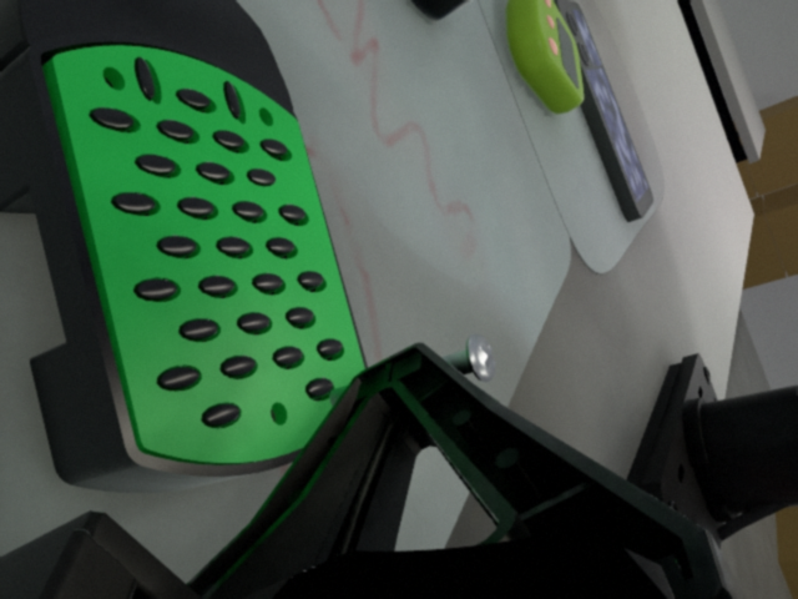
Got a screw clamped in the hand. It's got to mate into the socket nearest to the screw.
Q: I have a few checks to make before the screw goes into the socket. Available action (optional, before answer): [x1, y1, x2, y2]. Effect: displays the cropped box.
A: [190, 240, 460, 510]
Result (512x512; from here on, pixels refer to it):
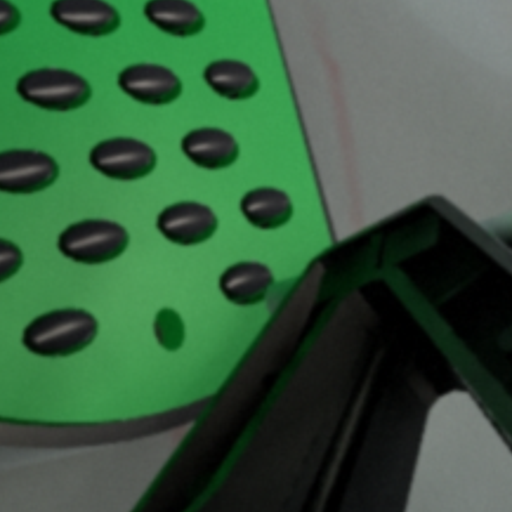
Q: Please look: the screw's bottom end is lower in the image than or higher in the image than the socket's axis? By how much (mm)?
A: Lower, 0.3 mm
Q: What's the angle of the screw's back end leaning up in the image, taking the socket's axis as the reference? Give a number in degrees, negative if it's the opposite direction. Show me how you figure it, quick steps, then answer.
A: Leading end at (277, 302)
20 mm back along its center line: (455, 250)
If it were straight, that would be at (453, 253)
The difference has a component of 1.3 px up in the image
At about 11.53 px/mm, that's 1.3 / 11.53 = 0.1 mm
Its back end leans asin(0.1 / 20) = 0° that way
=> 0
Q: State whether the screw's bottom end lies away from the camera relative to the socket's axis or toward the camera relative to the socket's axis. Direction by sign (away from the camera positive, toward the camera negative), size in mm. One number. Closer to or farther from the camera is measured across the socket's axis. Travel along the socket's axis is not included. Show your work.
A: Leading end at (277, 302), socket at (169, 329)
Gap along the axis ≈ 12.6 mm
Pushed straight in, it lands at (181, 329)
Its miss has a component of 10.9 px away from the camera
Scale that way ≈ 6.95 px/mm
Offset = 10.9 / 6.95 = 1.6 mm
=> +1.6
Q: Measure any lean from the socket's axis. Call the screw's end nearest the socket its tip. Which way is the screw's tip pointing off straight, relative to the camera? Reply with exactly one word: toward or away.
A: toward
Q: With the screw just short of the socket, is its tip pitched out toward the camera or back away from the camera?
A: Out toward the camera
